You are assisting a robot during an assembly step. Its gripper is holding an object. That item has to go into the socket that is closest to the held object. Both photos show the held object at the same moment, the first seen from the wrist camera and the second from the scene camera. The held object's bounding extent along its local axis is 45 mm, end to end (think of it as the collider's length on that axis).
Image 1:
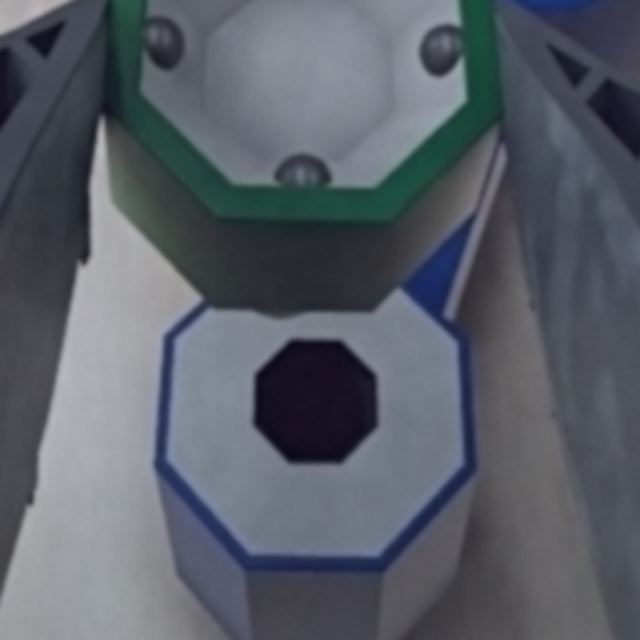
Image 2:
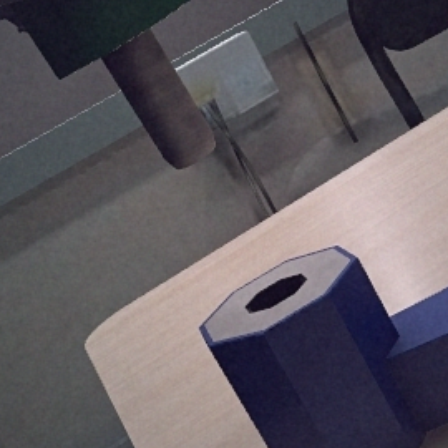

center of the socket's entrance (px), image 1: (315, 400)
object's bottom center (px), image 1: (280, 272)
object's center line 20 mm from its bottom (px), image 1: (289, 181)
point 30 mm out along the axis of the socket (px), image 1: (314, 283)
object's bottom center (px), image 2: (196, 157)
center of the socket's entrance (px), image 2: (275, 293)
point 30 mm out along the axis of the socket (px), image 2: (207, 171)
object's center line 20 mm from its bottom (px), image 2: (144, 74)
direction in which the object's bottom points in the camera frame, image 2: [0.49, 0.81, 0.31]
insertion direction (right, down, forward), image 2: [0.47, 0.85, 0.24]
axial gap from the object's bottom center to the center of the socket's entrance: 33 mm
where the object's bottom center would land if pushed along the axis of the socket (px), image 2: (270, 290)
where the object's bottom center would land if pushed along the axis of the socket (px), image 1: (285, 402)

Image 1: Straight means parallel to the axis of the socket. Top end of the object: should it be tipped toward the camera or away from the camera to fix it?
away

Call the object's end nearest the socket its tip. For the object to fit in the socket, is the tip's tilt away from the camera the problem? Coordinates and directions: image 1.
Yes

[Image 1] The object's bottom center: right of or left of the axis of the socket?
left

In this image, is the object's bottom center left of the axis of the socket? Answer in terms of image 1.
yes

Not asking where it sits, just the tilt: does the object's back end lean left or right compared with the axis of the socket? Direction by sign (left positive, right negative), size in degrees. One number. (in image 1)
-3

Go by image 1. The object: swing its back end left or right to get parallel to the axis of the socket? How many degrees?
3 deg left

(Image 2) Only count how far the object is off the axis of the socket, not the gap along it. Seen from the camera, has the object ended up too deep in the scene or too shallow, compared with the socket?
Too deep

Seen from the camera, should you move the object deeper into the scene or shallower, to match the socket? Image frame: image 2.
Shallower
